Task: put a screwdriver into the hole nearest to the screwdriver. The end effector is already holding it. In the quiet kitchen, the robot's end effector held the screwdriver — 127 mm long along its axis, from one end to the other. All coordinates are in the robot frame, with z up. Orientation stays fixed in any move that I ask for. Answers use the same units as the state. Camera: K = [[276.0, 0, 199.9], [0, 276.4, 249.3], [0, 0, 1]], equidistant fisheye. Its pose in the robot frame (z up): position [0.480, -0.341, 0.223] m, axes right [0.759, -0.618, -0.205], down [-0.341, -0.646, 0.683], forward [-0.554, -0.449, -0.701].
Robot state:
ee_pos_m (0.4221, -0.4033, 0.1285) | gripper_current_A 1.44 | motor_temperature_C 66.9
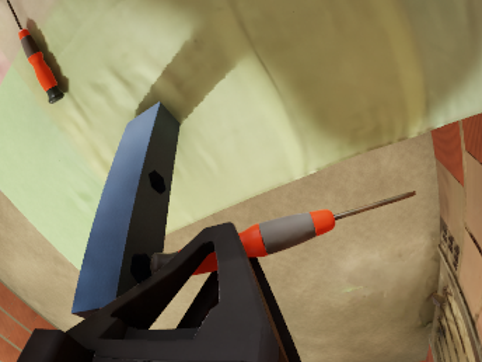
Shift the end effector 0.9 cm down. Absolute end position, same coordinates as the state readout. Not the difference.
(0.4221, -0.4033, 0.1195)

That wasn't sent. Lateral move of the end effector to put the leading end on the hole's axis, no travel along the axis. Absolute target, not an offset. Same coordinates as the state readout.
(0.4223, -0.4014, 0.1271)
